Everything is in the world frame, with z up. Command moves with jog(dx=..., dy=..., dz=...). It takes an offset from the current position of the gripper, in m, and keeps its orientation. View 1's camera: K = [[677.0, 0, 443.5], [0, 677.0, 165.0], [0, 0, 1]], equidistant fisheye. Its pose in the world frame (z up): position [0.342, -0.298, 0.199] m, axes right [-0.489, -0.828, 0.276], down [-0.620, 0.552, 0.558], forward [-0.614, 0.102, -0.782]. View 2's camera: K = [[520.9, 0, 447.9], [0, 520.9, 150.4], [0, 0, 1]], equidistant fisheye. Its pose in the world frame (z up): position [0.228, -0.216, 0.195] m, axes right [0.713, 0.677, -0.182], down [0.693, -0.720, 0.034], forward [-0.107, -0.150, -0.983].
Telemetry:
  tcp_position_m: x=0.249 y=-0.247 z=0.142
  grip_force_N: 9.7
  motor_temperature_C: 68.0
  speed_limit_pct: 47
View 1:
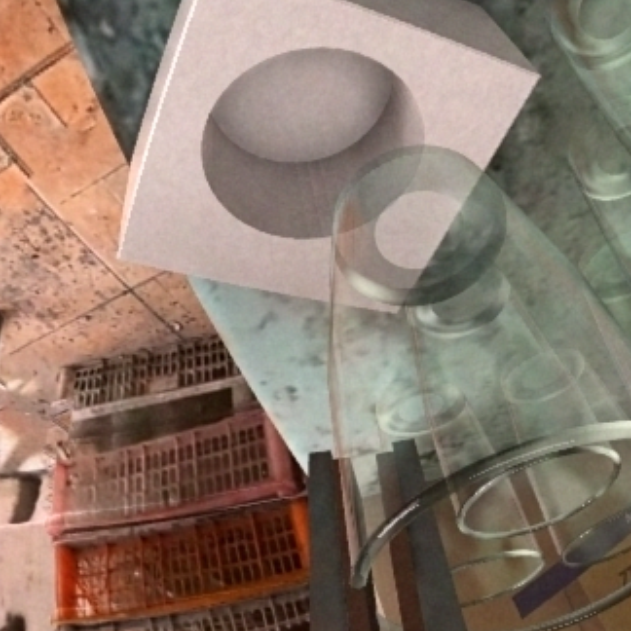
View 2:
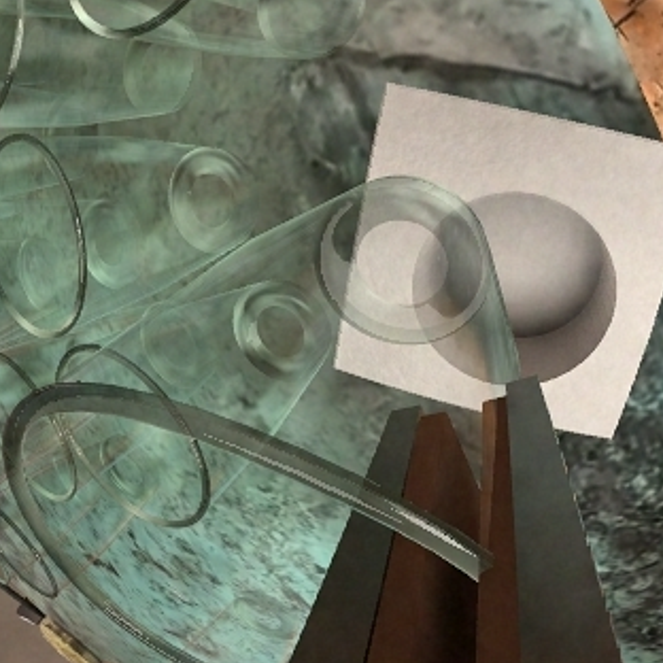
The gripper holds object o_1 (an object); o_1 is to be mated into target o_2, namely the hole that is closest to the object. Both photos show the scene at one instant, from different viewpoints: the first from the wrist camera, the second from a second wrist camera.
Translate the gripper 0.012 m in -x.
jog(dx=-0.012, dy=0.000, dz=0.000)
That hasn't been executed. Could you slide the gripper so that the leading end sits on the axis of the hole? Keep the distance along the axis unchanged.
jog(dx=0.030, dy=0.010, dz=0.000)
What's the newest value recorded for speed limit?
47%
